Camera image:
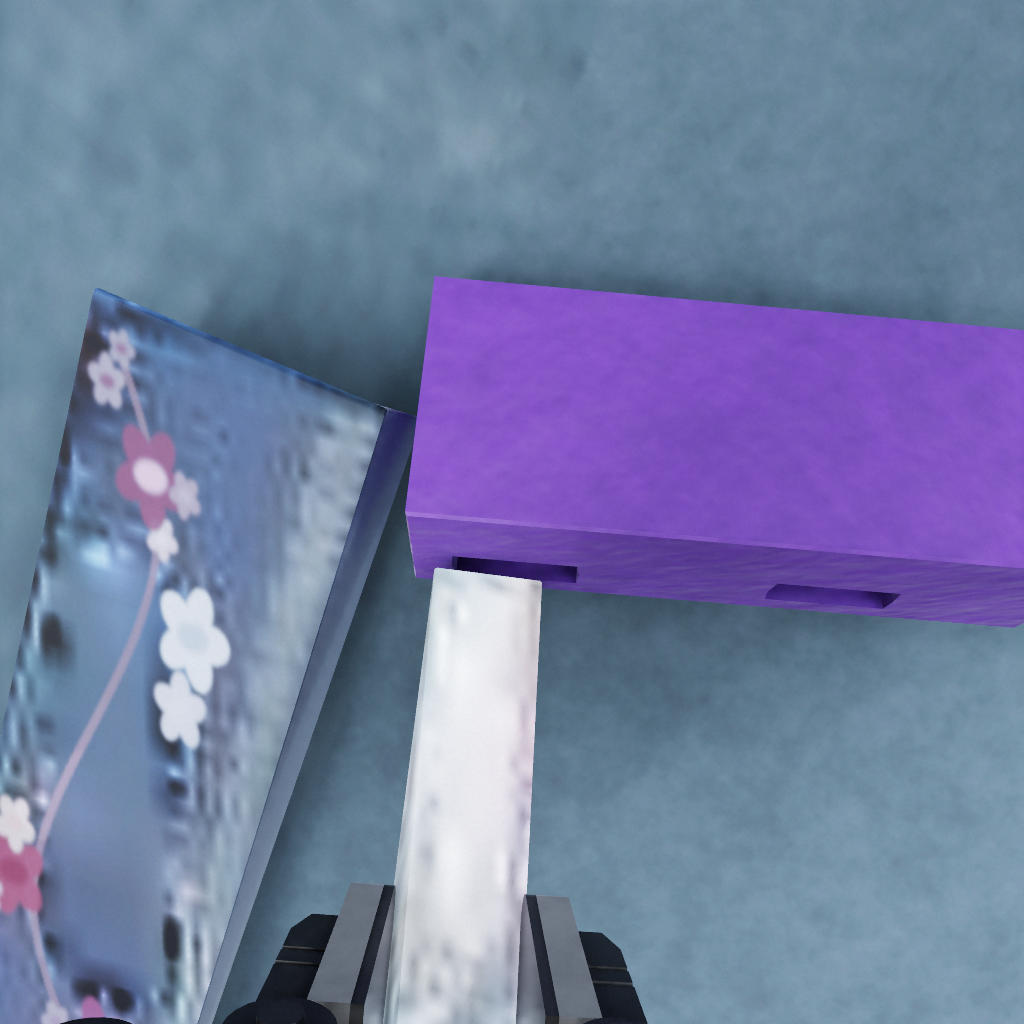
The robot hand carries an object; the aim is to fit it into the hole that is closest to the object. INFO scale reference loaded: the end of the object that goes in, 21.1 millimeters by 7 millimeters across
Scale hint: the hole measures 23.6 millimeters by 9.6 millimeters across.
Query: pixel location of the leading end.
(487, 579)
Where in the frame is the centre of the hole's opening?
(515, 570)
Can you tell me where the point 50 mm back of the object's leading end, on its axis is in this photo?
(461, 874)
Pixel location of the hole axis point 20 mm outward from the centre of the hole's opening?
(507, 677)
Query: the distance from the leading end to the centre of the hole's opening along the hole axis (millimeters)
2.5 mm
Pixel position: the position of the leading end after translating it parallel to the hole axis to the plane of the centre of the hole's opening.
(488, 566)
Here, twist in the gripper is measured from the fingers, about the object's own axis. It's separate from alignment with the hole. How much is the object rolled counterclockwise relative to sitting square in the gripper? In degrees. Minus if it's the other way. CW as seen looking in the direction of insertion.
-8
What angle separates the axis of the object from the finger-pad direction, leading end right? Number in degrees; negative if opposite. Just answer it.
1
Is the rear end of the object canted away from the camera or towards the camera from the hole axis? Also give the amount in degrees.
towards, 1°
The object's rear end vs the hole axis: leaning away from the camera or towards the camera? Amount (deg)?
towards, 1°
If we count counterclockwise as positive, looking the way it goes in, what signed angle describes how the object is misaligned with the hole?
-9°
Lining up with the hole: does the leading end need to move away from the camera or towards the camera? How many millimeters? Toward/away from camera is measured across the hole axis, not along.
away, 0.7 mm
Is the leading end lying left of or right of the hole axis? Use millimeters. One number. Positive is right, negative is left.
-5.0
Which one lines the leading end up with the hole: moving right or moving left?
right
